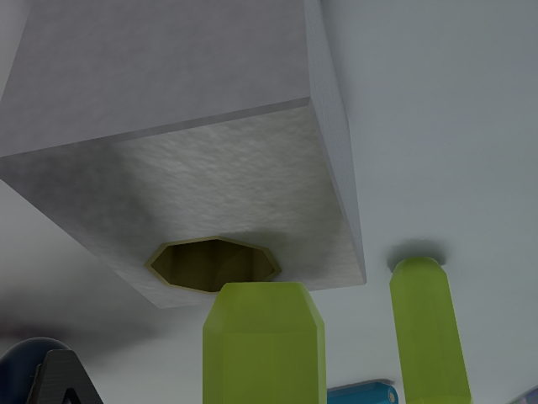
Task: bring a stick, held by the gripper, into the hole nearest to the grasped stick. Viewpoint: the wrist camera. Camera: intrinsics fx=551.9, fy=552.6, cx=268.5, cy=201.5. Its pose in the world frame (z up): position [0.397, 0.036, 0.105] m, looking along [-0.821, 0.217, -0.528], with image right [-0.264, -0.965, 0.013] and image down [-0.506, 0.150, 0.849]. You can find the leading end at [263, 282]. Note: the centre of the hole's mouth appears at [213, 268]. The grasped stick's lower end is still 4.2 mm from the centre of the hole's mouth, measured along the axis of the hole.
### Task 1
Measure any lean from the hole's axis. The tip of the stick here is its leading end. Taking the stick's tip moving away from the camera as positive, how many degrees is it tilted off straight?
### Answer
-23°
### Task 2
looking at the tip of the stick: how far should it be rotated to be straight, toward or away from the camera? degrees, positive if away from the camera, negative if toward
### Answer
+23°
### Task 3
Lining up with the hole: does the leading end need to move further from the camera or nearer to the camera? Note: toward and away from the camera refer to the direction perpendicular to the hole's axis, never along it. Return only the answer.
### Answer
further
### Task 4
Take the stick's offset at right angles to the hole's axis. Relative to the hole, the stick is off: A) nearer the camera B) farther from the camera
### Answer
A
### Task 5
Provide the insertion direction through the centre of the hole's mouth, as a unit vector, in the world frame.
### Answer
[0.00, 0.00, -1.00]
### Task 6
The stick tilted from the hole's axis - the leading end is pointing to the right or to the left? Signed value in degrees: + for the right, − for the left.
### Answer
-1
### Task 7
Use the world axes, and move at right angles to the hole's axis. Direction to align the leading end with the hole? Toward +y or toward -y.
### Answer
+y
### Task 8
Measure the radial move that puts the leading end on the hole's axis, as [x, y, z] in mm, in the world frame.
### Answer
[-1.0, 9.3, 0.0]
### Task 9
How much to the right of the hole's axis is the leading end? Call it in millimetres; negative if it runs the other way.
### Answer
8.5
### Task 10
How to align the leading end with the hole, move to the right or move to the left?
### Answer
left
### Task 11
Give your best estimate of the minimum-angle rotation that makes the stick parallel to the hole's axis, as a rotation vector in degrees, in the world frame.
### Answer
[6, 23, 0]
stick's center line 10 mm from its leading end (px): [264, 344]
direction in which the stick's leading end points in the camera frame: [-0.01, -0.99, 0.15]
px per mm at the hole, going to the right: 5.8
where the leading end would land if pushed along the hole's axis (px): [263, 258]
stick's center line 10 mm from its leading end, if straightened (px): [264, 342]
